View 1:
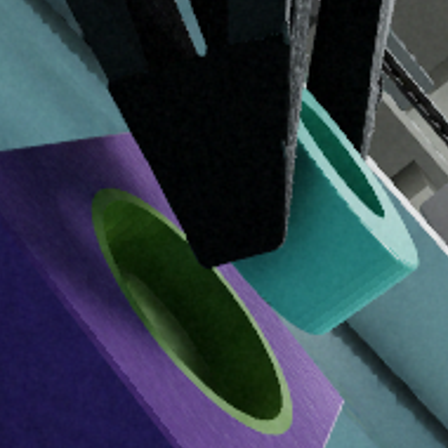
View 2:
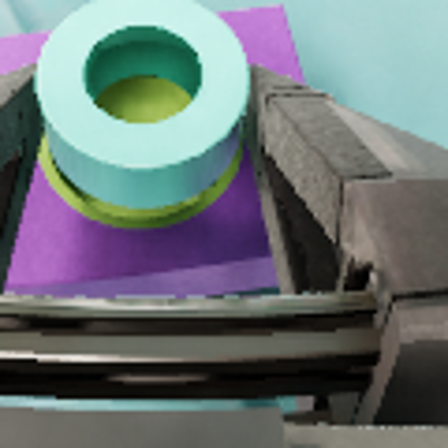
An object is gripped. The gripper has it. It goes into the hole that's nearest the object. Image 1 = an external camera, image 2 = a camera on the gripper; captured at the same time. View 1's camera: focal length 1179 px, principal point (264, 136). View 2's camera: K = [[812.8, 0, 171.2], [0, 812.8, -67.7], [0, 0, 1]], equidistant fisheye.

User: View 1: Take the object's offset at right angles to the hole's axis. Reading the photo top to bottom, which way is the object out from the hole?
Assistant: Toward the top
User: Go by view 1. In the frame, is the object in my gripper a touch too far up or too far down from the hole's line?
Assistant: up
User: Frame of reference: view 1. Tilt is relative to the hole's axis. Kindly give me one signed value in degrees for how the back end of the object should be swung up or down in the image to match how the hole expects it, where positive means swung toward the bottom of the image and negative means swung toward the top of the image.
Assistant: -2°
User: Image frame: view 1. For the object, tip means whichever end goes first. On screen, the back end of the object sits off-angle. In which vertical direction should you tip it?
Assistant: Up
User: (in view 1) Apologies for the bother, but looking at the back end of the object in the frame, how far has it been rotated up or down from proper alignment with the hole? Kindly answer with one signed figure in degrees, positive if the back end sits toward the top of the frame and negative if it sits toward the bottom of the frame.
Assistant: -2°
